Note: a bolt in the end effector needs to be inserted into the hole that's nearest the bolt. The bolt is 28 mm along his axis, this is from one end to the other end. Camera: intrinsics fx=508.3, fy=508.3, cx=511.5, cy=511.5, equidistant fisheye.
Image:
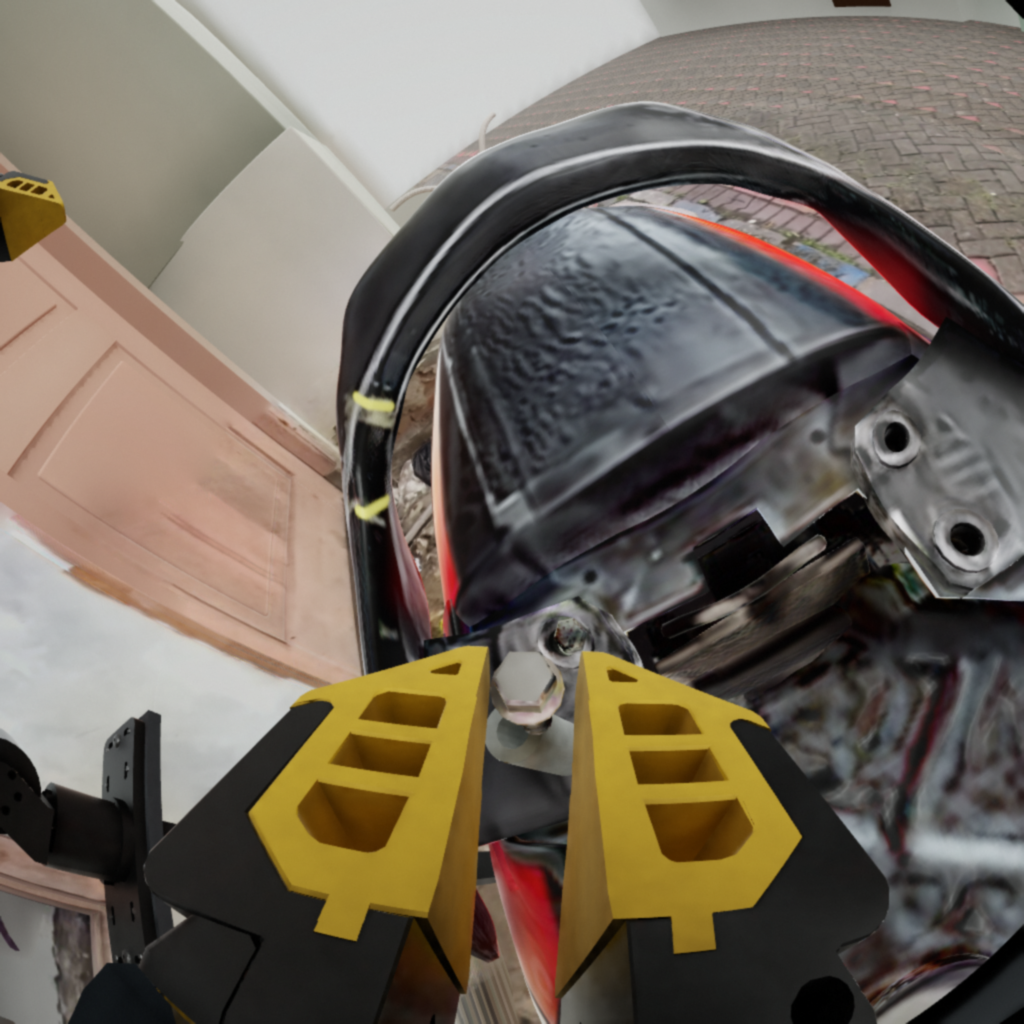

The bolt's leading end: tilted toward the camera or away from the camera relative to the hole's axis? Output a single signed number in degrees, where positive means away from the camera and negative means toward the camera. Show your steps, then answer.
Leading end at (536, 720)
20 mm back along its center line: (528, 692)
If it were straight, that would be at (491, 700)
The difference has a component of 27.4 px toward the camera
At about 4.59 px/mm, that's 27.4 / 4.59 = 6.0 mm
Its tail end leans asin(6.0 / 20) = 17° that way, so its leading end points away from the camera
Answer: 17

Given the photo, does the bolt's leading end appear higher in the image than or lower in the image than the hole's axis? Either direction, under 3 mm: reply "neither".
Higher

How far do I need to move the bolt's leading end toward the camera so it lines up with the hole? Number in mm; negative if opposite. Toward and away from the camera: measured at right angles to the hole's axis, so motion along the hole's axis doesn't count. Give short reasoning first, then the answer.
Leading end at (536, 720), hole at (512, 730)
Gap along the axis ≈ 1.9 mm
Pushed straight in, it lands at (540, 722)
Its miss has a component of 22.1 px toward the camera
Scale that way ≈ 3.89 px/mm
Offset = 22.1 / 3.89 = 5.7 mm
Answer: -5.7
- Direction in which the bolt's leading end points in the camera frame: [0.12, 0.63, 0.77]
